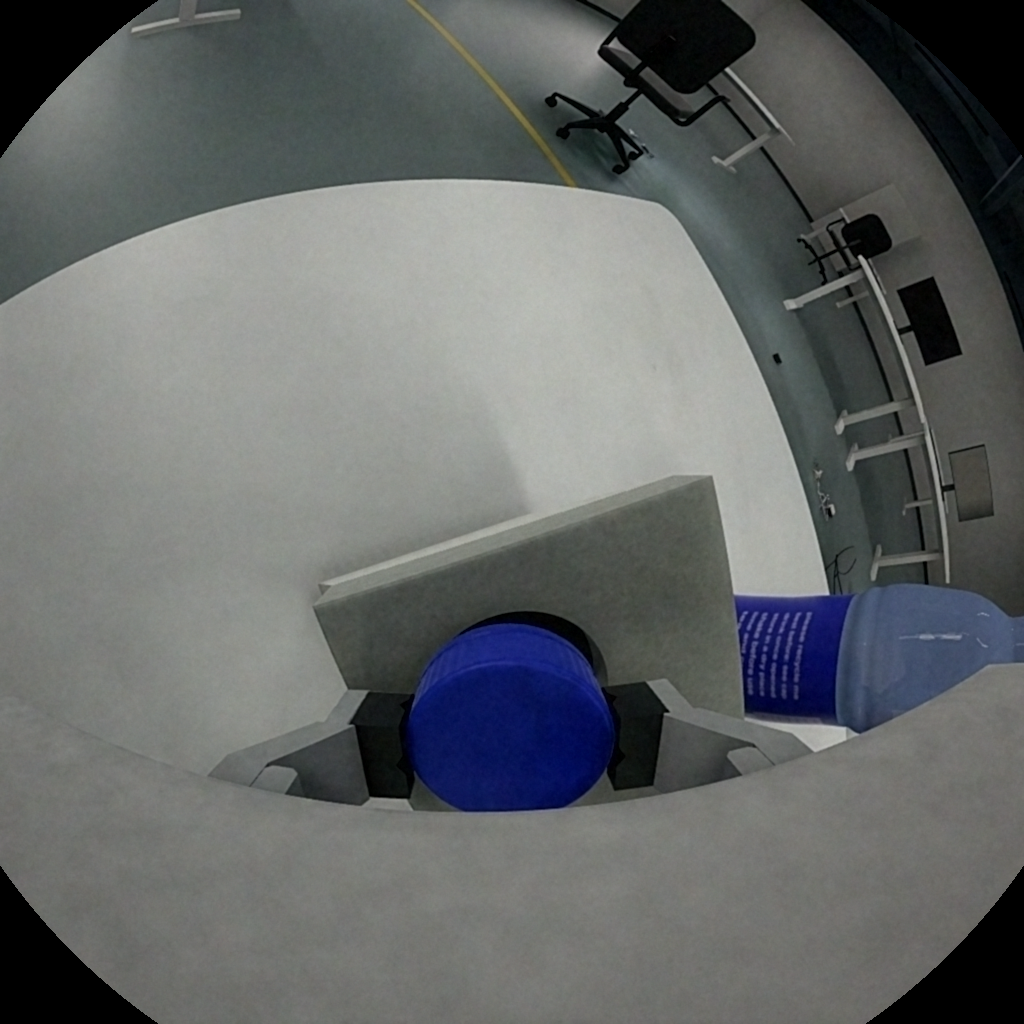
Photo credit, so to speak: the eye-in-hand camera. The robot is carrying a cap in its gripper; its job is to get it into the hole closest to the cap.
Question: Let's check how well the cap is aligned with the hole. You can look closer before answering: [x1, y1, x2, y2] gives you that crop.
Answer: [270, 490, 620, 840]
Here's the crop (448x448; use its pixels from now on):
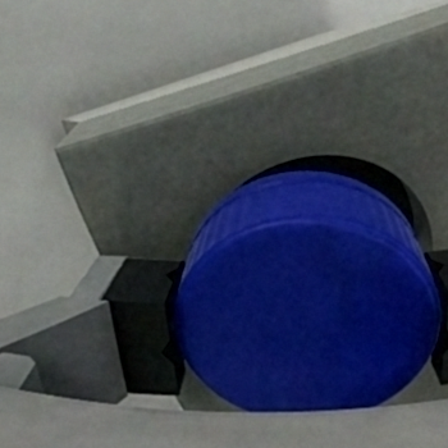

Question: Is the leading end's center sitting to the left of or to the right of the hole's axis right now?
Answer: Left

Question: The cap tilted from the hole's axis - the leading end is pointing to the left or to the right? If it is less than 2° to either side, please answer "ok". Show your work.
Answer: Leading end at (304, 276)
10 mm back along its center line: (306, 307)
If it were straight, that would be at (315, 306)
The difference has a component of 8.9 px to the left
At about 6.34 px/mm, that's 8.9 / 6.34 = 1.4 mm
Its back end leans asin(1.4 / 10) = 8° that way, so its leading end points to the right
Answer: Right

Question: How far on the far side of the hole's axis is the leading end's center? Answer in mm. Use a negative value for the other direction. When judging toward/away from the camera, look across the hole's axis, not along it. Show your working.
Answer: Leading end at (304, 276), hole at (319, 267)
Gap along the axis ≈ 6.2 mm
Pushed straight in, it lands at (299, 260)
Its miss has a component of 13.4 px nearer to the camera
Scale that way ≈ 4.55 px/mm
Offset = 13.4 / 4.55 = 2.9 mm
Answer: -2.9
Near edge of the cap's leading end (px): (267, 174)
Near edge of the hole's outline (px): (281, 162)
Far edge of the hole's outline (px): (351, 351)
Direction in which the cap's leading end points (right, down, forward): [-0.03, -0.08, 1.00]
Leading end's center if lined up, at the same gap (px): (326, 283)
